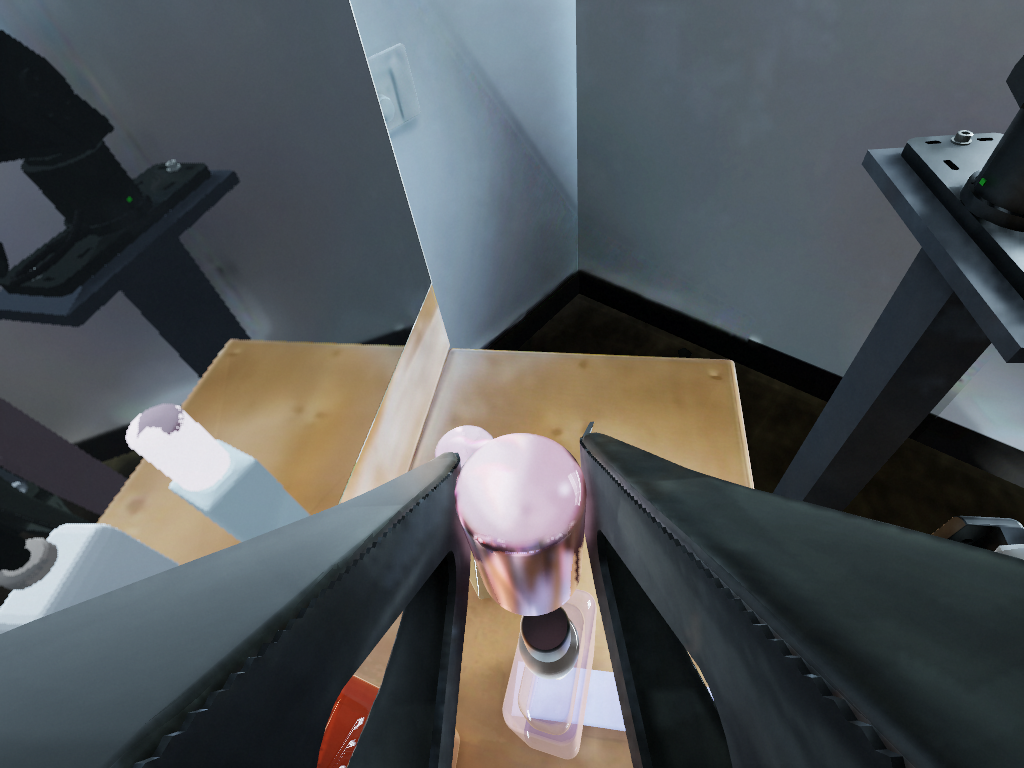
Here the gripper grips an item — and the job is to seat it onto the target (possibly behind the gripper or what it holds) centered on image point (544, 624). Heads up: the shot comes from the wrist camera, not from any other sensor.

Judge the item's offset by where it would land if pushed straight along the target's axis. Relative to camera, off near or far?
Far
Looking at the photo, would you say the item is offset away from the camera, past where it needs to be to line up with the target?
Yes
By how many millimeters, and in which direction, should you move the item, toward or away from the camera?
3.0 mm toward the camera
